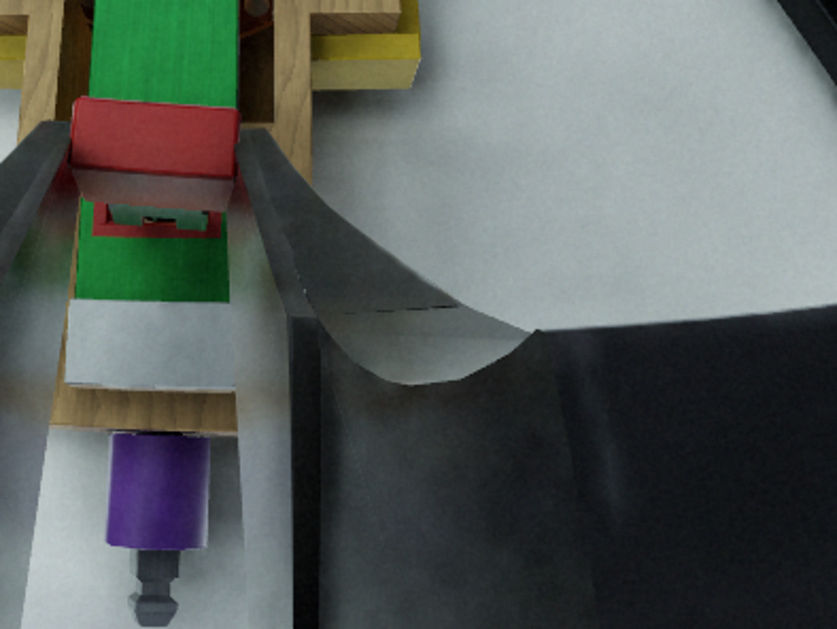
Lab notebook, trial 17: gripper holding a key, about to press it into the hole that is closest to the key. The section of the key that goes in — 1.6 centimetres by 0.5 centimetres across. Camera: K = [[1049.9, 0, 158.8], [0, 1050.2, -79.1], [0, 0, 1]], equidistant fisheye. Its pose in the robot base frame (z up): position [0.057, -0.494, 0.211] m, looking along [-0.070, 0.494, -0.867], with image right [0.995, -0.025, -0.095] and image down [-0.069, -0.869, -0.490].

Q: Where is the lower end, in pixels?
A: [161, 218]

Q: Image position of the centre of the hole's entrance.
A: [157, 205]

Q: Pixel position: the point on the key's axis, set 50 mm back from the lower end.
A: [154, 141]

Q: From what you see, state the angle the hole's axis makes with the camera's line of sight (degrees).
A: 15.0°

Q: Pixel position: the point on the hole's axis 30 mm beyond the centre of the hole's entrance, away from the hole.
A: [138, 158]

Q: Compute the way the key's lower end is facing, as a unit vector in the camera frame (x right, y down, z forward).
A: [0.02, 0.47, 0.88]

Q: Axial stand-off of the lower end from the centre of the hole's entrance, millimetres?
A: 2.6 mm

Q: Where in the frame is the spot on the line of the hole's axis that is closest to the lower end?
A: [156, 201]

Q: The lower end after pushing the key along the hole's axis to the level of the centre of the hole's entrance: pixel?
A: [162, 221]

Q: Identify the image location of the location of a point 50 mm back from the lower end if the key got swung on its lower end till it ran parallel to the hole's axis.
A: [125, 130]

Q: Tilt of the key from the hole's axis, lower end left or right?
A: Left

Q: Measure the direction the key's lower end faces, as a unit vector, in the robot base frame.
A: [-0.08, 0.03, -1.00]

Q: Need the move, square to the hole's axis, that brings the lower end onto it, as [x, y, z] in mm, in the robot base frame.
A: [-0.8, 3.0, 0.0]

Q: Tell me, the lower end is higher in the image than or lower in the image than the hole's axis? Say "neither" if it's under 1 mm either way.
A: Lower

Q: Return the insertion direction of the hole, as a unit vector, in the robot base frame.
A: [0.00, 0.00, -1.00]

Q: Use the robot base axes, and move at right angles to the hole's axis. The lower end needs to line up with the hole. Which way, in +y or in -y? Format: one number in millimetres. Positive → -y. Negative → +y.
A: -3.0

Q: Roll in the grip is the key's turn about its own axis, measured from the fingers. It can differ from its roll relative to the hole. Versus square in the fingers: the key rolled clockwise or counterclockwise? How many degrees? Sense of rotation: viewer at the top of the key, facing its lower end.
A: Clockwise, 2.1°

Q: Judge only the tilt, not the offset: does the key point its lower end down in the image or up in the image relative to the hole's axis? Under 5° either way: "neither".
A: neither

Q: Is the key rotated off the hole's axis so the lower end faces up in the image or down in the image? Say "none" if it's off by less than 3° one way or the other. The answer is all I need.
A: none
